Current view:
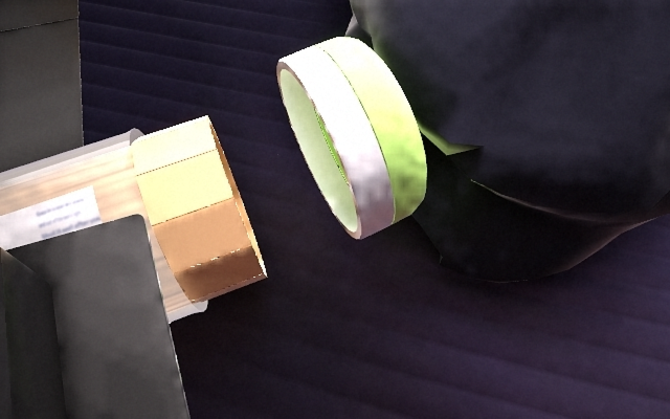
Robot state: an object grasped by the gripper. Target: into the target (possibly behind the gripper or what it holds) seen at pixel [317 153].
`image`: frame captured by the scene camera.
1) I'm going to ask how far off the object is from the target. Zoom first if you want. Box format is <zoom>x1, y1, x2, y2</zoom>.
<zoom>100, 0, 490, 390</zoom>
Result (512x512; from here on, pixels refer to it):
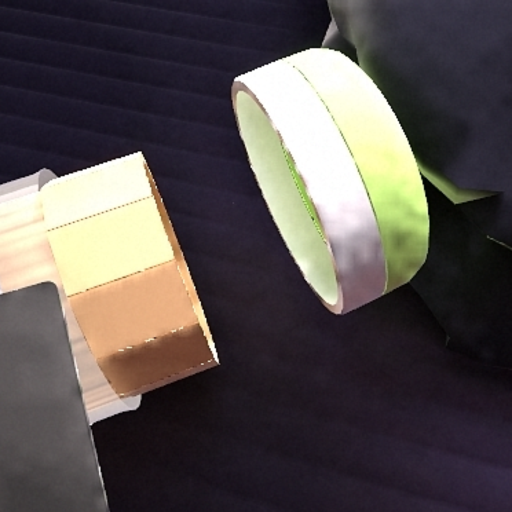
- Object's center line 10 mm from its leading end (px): [125, 278]
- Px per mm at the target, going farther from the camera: 1.0

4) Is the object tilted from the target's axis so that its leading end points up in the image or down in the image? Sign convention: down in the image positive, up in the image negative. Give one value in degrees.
5
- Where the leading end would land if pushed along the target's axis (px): [287, 211]
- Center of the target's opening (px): [284, 201]
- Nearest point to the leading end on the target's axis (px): [176, 250]

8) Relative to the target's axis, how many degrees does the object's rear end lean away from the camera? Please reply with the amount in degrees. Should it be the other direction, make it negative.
1
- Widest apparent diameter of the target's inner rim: 233 px
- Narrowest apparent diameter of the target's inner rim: 40 px

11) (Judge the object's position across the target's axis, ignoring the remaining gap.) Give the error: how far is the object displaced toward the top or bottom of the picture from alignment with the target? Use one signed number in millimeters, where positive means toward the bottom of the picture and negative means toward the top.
+1.8 mm
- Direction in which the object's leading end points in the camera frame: [0.93, -0.34, 0.14]
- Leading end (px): [180, 259]
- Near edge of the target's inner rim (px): [306, 191]
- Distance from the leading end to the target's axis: 0.0021 m
